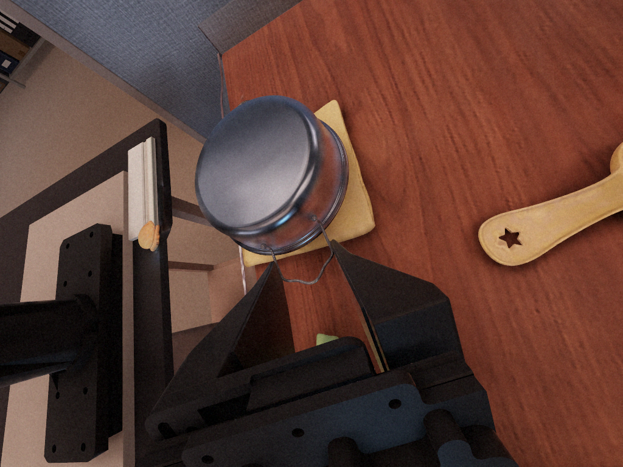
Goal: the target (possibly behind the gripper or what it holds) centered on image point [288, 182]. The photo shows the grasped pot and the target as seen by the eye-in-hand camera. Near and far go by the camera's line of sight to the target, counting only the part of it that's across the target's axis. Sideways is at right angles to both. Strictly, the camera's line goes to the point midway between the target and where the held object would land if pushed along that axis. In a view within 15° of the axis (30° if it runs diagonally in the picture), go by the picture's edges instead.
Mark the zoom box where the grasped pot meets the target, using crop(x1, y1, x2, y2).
crop(140, 40, 510, 410)
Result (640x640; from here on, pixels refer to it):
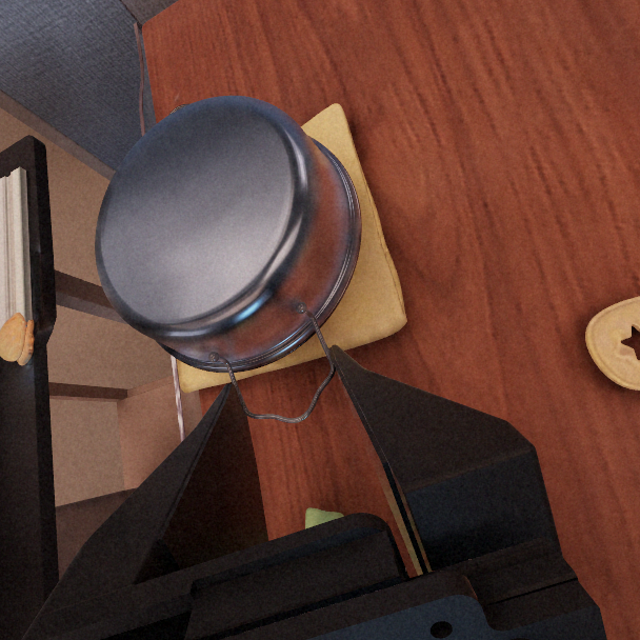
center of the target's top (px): (257, 247)
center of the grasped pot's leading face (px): (237, 246)
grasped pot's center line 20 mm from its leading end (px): (208, 223)
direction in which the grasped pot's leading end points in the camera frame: [0.37, 0.20, 0.91]
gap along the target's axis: 2.0 cm
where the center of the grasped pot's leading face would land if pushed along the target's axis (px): (260, 263)
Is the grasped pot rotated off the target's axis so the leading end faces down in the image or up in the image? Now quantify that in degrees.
1 deg down
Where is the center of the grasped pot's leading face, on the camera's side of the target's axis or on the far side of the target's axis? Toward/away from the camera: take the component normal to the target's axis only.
camera's side
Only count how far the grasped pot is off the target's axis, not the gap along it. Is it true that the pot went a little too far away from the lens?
No
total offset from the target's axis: 0.8 cm
